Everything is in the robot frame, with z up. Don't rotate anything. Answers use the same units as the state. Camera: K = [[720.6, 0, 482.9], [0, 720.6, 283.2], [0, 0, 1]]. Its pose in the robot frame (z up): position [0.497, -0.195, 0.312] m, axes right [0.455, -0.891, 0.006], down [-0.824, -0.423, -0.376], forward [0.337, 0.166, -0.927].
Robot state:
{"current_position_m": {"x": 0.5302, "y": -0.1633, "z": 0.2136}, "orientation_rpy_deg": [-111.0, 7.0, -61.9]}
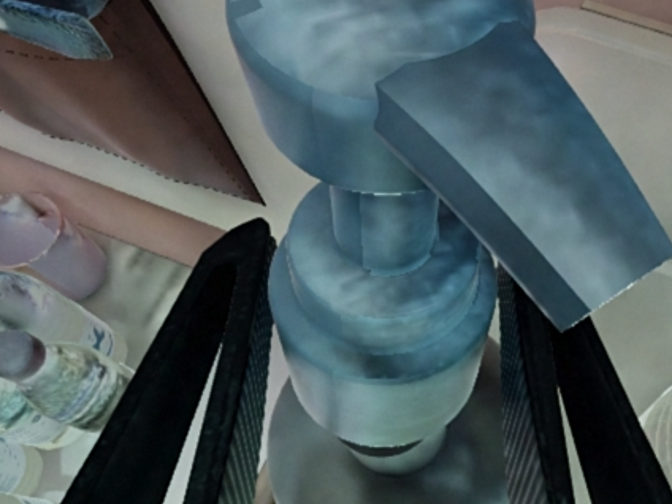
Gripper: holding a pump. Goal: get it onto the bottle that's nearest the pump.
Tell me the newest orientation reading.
[-111.0, 7.0, -61.9]
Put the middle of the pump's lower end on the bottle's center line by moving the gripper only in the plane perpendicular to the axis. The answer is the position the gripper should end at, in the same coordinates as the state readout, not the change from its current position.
{"x": 0.5294, "y": -0.1585, "z": 0.2136}
